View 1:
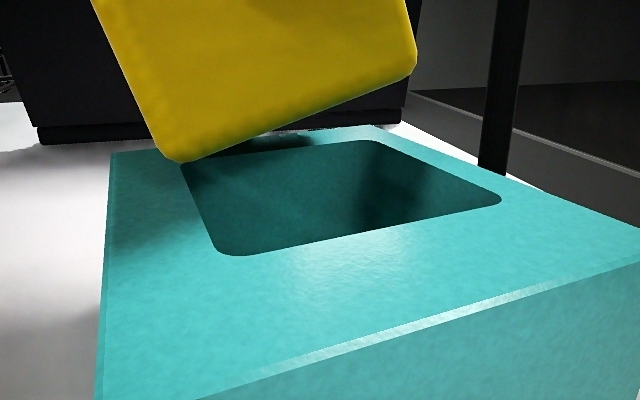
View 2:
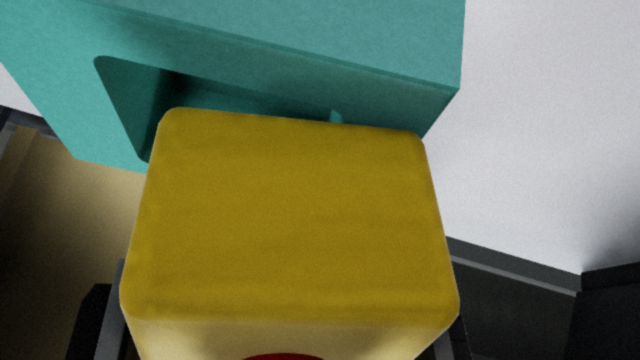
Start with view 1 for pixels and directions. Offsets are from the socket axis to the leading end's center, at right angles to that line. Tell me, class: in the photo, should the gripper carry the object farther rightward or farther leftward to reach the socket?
It should carry it farther rightward.
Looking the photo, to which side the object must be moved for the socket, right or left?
Right
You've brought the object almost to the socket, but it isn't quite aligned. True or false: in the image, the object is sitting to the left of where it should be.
True
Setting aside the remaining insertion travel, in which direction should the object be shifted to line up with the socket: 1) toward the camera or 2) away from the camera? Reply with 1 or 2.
1
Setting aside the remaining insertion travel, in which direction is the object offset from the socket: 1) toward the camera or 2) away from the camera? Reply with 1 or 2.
2
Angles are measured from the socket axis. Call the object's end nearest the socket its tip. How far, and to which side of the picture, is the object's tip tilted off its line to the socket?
17° to the right
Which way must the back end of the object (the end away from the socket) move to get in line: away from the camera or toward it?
Toward it
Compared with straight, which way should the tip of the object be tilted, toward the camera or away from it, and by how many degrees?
Away from the camera, 4°
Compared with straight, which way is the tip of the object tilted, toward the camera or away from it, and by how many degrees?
Toward the camera, 4°
